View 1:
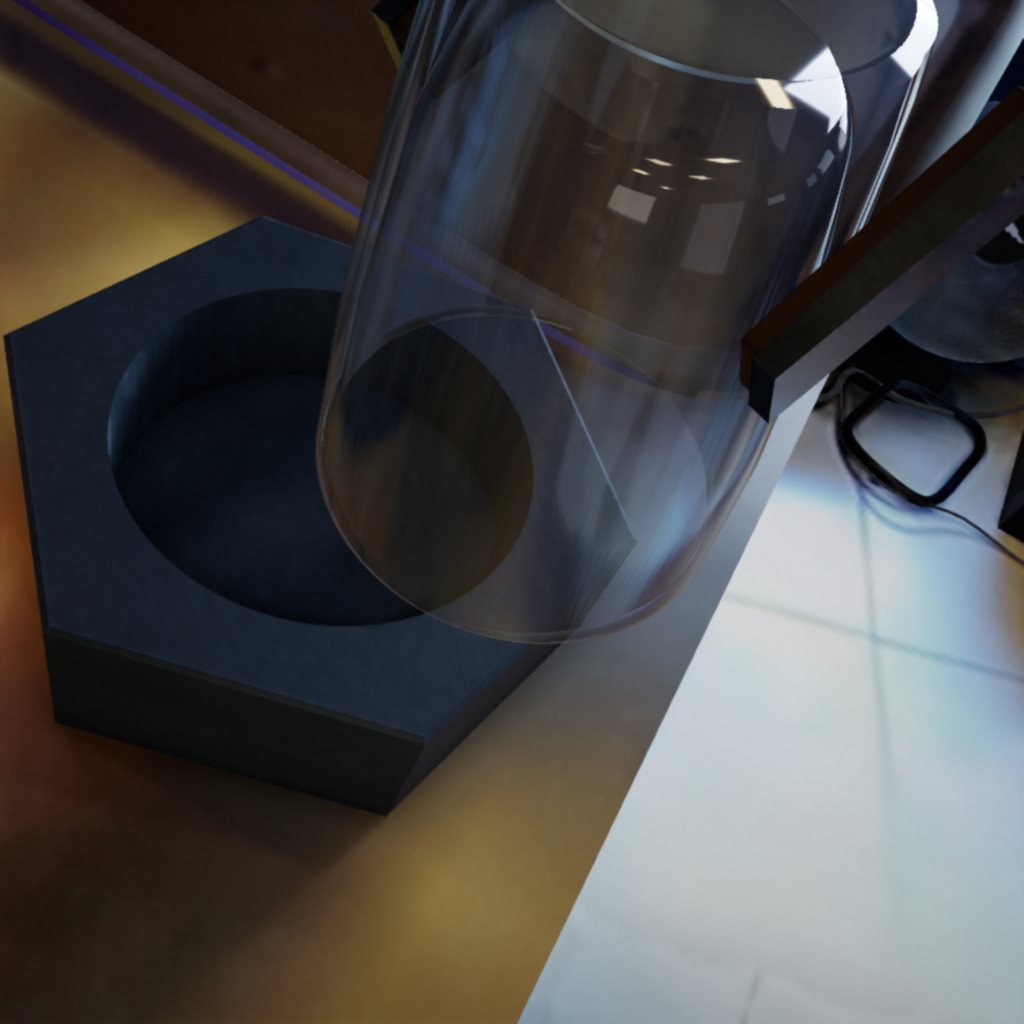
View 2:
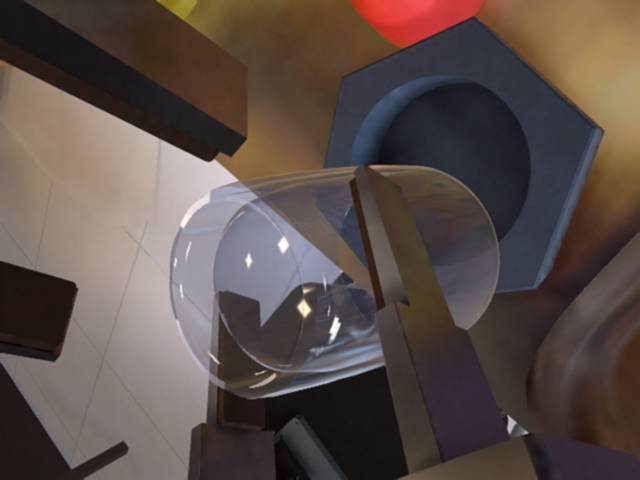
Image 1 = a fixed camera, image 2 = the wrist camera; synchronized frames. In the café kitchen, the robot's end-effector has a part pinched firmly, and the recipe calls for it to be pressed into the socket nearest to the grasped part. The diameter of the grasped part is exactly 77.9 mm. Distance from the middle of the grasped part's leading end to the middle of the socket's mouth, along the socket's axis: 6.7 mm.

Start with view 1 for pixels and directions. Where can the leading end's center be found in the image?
[521, 463]
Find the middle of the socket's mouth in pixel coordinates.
[332, 440]
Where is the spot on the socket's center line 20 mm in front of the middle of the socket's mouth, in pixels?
[348, 370]
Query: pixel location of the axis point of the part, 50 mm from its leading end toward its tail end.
[587, 278]
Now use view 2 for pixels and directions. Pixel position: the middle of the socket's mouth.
[429, 173]
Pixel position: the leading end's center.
[409, 255]
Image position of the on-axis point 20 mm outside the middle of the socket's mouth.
[410, 176]
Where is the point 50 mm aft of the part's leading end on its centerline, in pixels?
[345, 269]
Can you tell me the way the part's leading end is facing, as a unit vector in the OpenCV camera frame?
[0.60, -0.07, 0.80]
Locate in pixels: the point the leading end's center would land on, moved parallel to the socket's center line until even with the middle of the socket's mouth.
[415, 253]
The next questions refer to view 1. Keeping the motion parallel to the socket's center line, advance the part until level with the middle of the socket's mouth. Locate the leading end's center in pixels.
[511, 484]
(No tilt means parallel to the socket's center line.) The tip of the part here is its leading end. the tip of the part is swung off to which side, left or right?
right
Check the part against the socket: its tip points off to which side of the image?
Right
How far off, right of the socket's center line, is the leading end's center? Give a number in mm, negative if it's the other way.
35.5
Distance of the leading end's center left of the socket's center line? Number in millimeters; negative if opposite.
-35.5
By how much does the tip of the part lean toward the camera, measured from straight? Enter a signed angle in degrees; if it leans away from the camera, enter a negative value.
-4°
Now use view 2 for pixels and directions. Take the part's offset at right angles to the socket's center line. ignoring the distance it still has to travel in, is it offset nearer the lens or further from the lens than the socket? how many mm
further from the lens, 16.5 mm
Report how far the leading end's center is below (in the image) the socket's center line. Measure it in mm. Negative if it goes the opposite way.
31.8
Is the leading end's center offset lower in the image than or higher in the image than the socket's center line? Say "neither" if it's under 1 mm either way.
lower
